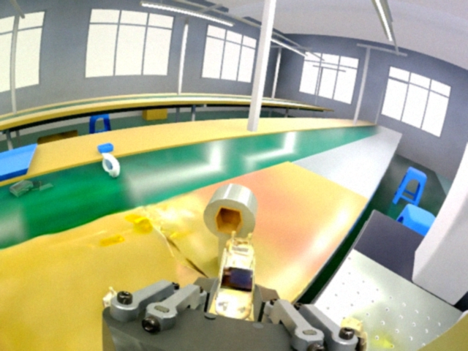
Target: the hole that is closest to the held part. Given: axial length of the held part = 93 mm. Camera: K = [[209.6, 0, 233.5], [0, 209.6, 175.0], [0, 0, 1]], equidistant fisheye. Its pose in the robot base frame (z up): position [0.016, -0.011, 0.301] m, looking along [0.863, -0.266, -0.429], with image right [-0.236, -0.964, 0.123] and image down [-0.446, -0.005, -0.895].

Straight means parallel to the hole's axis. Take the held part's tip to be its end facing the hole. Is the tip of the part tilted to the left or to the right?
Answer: The tip is tilted to the left.
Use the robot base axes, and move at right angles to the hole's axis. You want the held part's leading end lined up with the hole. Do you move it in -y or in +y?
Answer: +y
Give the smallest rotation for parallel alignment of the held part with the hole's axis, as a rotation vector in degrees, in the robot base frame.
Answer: [0, 1, -6]
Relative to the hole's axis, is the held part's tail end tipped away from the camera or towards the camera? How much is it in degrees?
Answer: away, 0.5 degrees
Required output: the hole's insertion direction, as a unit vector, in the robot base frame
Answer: [0.91, -0.42, 0.00]
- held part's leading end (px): (240, 238)
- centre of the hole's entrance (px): (228, 221)
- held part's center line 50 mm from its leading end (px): (236, 276)
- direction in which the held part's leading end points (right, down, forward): [0.09, -0.44, 0.89]
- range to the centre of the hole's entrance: 23.9 cm
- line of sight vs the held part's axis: 43.3 degrees
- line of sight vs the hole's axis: 38.6 degrees
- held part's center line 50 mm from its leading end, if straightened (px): (231, 274)
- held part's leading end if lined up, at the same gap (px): (224, 233)
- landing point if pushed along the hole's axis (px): (243, 225)
